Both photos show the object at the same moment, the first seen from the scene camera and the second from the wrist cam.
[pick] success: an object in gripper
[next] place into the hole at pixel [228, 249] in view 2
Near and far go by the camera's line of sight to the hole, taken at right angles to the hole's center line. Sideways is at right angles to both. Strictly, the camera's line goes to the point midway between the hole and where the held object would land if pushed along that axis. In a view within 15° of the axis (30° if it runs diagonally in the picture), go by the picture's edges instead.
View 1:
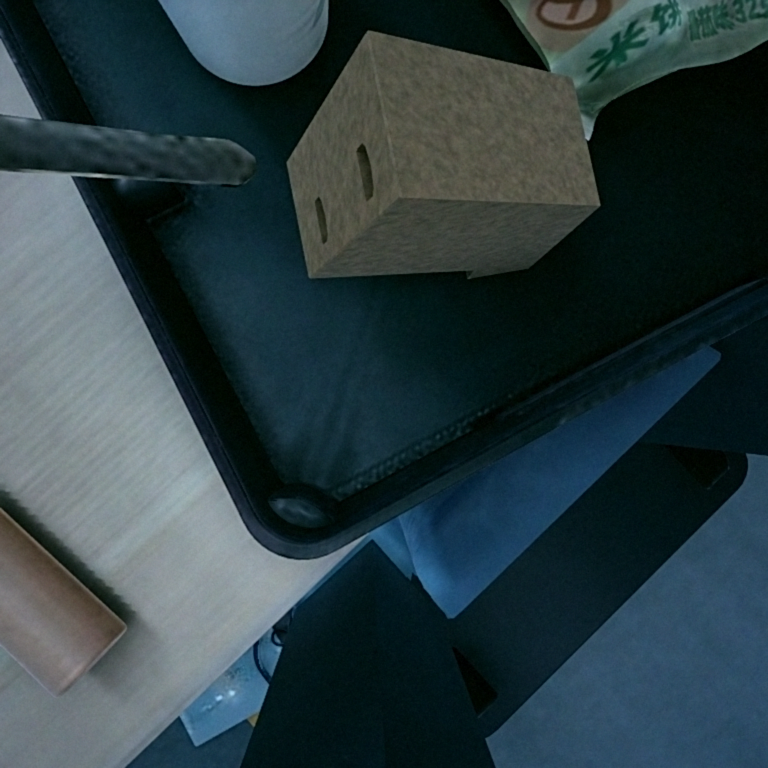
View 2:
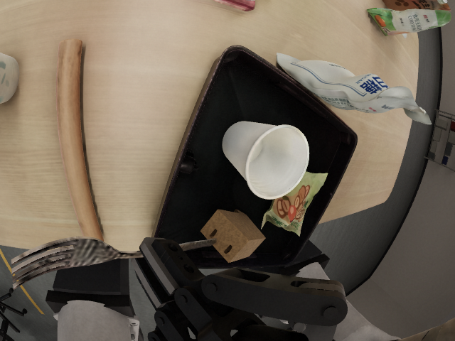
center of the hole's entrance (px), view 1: (365, 171)
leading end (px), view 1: (254, 164)
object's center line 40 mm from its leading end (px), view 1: (24, 141)
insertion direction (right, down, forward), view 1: [0.85, -0.15, 0.50]
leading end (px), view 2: (215, 241)
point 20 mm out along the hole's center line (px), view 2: (219, 251)
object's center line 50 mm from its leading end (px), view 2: (185, 247)
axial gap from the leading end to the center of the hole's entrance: 21.3 mm
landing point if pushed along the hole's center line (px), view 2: (225, 241)
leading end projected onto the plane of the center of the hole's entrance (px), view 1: (344, 171)
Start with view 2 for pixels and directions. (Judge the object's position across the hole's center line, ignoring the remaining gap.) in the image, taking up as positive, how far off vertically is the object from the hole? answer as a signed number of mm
+9.9 mm
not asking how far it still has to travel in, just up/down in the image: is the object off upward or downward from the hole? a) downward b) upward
b
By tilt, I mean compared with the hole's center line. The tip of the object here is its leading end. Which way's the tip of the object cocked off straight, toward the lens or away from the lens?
Away
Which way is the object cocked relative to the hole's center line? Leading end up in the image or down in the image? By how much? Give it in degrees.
up, 3°
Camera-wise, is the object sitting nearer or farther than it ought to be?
farther
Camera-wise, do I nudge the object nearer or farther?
nearer
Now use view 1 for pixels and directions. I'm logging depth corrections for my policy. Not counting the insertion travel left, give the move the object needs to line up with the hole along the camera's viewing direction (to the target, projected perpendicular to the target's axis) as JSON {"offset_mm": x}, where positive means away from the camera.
{"offset_mm": -10.1}
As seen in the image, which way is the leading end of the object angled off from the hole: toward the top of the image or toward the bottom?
bottom
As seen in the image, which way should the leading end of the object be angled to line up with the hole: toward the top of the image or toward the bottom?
top
